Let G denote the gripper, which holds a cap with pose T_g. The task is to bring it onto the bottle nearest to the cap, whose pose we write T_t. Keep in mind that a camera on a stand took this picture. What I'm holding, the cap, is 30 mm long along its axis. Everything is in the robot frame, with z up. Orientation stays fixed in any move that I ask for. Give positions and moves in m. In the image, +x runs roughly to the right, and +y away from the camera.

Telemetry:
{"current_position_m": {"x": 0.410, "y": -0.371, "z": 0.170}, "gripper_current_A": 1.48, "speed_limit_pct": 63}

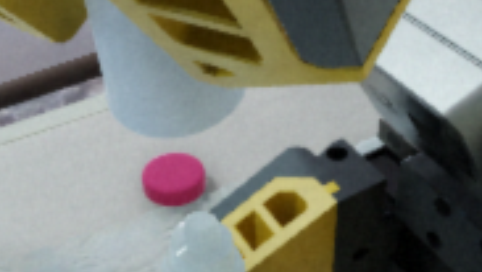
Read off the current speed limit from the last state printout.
63%
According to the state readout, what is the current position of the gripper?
{"x": 0.410, "y": -0.371, "z": 0.170}
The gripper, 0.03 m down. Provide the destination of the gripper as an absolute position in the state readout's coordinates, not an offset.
{"x": 0.410, "y": -0.371, "z": 0.140}
